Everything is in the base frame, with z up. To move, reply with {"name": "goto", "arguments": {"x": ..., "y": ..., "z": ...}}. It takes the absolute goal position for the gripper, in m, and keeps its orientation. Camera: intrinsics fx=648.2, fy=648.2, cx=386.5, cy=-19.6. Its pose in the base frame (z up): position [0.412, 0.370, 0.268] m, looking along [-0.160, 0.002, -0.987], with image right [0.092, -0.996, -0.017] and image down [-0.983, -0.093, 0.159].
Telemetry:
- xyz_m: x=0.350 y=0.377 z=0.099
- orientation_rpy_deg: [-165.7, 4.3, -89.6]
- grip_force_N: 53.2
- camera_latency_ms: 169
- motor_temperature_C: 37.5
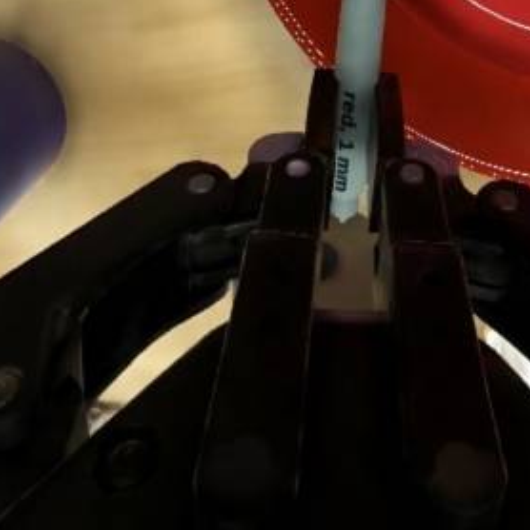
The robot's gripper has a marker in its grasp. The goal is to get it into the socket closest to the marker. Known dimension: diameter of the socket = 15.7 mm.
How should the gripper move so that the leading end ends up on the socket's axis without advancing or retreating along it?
{"name": "goto", "arguments": {"x": 0.349, "y": 0.385, "z": 0.103}}
